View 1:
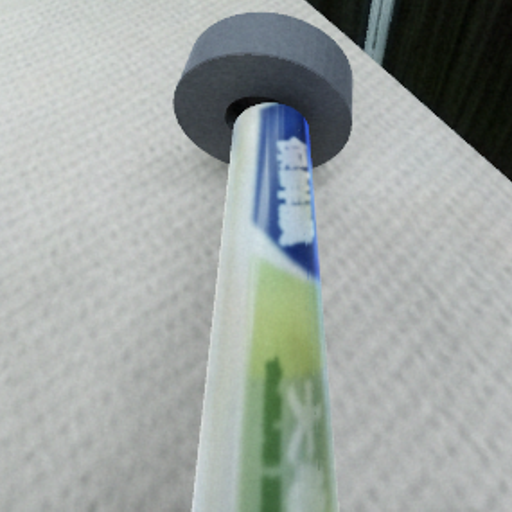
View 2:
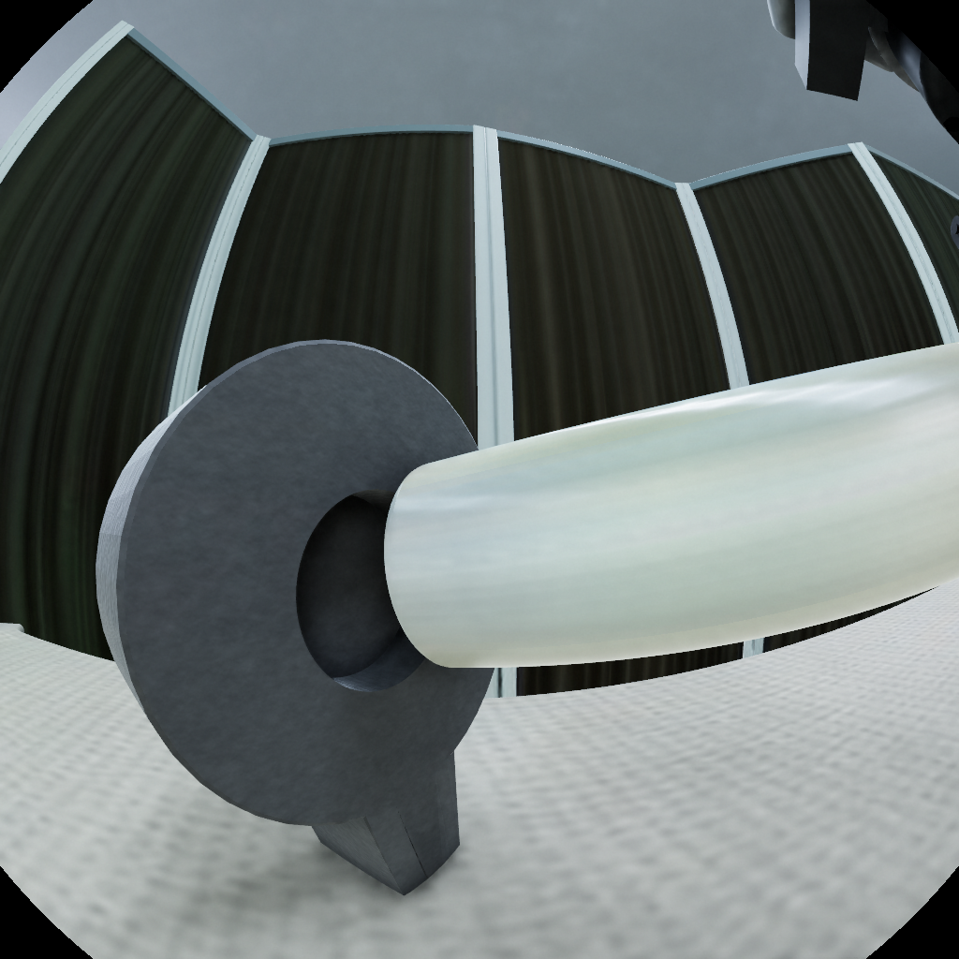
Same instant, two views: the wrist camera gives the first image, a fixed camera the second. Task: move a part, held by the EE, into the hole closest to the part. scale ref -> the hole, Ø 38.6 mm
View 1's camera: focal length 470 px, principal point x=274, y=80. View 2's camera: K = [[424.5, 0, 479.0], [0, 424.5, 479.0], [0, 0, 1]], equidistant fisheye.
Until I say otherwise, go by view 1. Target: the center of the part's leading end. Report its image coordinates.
x=271, y=129

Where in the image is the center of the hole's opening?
x=260, y=121

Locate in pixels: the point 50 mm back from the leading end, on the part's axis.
x=269, y=210

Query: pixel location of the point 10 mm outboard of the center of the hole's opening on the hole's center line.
x=257, y=136

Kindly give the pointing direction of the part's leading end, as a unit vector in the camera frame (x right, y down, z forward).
[0.00, -0.60, 0.80]

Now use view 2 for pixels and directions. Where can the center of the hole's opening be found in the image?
x=383, y=591

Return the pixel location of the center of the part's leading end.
x=443, y=565

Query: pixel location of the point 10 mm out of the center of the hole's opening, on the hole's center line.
x=423, y=596

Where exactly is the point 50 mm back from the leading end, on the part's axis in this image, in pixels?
x=726, y=518

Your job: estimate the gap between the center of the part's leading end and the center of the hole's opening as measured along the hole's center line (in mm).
9 mm

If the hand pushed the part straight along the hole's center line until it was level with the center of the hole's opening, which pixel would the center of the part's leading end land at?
x=407, y=563

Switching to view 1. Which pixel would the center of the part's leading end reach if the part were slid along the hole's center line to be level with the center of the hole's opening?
x=273, y=116

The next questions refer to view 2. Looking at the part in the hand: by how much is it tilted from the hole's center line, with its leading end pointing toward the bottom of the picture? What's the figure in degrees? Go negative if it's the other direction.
8.2

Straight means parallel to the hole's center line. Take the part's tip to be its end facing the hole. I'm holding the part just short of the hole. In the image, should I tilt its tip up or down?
Up

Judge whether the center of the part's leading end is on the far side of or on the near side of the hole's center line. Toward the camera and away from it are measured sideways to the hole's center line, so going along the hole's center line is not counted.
Far side

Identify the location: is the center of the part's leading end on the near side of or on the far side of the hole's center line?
Far side

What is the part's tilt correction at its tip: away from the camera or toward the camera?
The tip needs 6.8° away from the camera.

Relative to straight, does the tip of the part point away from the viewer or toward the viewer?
toward

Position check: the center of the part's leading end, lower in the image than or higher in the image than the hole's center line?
Higher

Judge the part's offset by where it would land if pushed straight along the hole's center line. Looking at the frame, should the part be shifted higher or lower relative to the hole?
Lower

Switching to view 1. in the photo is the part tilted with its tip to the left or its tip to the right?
left
